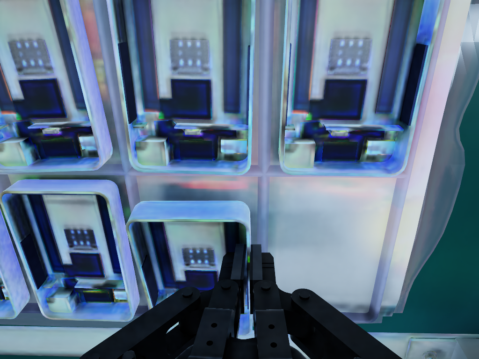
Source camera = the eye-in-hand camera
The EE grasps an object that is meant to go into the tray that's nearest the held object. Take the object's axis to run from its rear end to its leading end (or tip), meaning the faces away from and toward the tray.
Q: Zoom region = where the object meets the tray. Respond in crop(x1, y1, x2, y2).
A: crop(90, 79, 370, 359)
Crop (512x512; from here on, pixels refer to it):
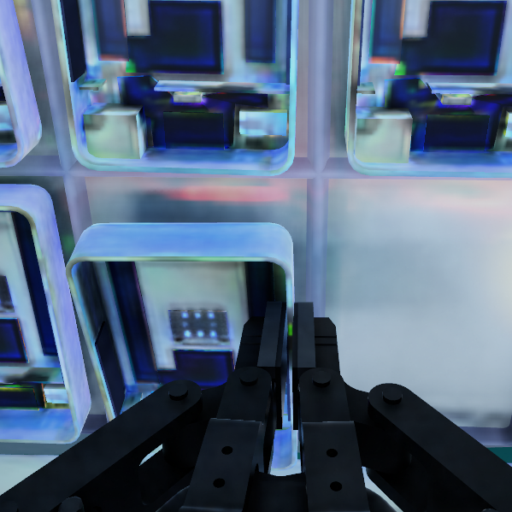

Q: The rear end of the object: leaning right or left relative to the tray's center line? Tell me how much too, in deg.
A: 2° right

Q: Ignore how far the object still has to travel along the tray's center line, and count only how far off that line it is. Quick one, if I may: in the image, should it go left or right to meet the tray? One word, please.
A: left

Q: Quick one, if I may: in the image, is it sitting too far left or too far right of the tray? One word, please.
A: right

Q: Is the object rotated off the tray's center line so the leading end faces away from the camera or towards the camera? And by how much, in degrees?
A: 7° towards

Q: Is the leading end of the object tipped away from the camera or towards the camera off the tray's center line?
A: towards

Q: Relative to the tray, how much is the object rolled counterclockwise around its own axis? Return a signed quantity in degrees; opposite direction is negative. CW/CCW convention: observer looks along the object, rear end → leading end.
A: 1

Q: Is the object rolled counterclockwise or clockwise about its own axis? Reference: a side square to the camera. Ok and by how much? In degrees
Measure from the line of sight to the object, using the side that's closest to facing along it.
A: 13° counterclockwise

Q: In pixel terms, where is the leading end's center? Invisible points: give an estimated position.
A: [202, 336]

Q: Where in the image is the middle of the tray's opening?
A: [202, 320]

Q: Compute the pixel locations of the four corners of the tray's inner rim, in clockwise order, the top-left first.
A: [71, 175], [314, 178], [310, 437], [115, 431]

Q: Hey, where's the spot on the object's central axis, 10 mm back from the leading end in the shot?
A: [198, 358]

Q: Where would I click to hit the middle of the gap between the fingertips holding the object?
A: [290, 337]

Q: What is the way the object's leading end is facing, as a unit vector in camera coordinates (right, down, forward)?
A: [0.05, -0.56, 0.83]

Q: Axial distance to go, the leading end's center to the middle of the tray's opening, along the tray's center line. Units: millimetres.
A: 8.6 mm

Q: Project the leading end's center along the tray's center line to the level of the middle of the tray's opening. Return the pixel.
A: [205, 321]

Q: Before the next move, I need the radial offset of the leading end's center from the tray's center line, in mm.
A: 1.2
